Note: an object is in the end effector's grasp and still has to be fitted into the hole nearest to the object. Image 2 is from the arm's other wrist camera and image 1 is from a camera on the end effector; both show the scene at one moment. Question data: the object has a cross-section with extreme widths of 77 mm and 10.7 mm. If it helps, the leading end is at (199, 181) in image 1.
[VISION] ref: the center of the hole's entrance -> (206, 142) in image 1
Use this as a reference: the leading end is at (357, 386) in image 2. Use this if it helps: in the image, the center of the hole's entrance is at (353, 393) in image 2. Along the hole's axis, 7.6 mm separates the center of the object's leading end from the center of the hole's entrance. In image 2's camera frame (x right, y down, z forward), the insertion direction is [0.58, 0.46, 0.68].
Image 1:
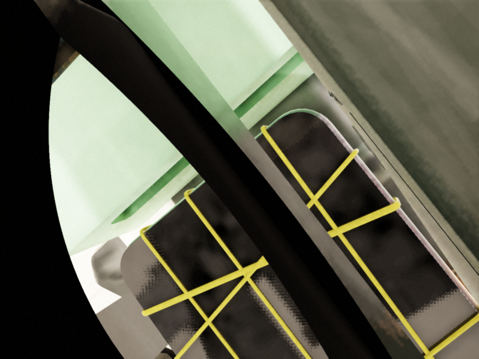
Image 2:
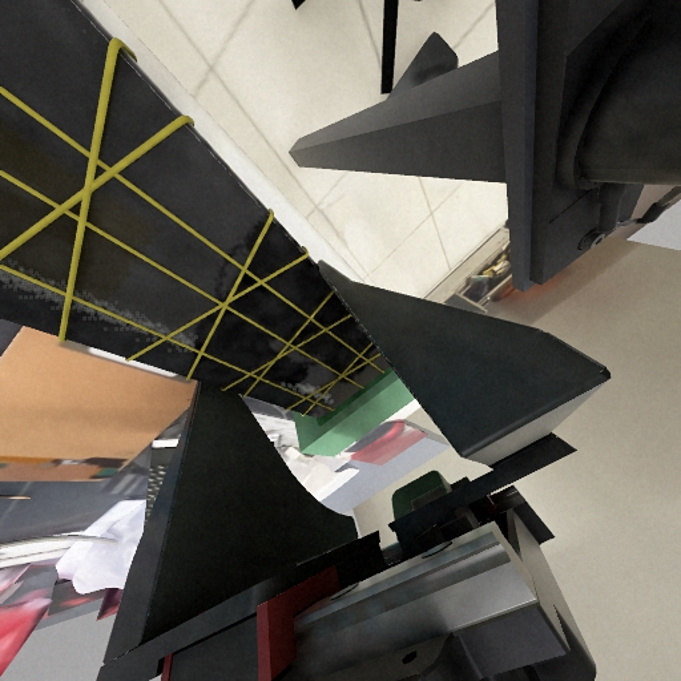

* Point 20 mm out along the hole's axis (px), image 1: (249, 198)
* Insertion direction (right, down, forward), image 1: [-0.61, -0.78, 0.11]
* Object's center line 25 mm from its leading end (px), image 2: (337, 374)
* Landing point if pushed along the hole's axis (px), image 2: (362, 390)
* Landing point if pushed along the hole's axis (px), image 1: (183, 160)
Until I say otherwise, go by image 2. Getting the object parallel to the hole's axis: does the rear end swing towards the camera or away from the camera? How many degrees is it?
0°
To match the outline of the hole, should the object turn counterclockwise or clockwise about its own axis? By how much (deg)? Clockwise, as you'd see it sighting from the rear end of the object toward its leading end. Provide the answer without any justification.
1° counterclockwise
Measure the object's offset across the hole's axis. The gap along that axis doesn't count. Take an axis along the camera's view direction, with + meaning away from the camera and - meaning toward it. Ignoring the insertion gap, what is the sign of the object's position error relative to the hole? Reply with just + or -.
-
